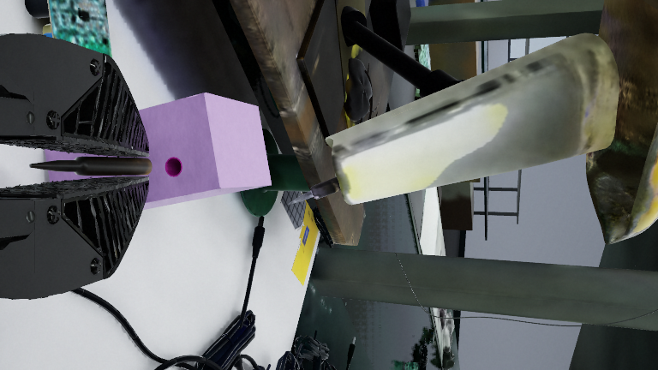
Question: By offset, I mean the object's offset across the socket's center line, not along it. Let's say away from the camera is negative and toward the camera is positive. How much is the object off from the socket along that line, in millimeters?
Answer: +2 mm
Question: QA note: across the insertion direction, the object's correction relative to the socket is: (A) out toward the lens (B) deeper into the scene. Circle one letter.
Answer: B
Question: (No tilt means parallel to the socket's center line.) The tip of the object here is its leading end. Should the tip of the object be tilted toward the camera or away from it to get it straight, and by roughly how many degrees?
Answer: Away from the camera, 13°
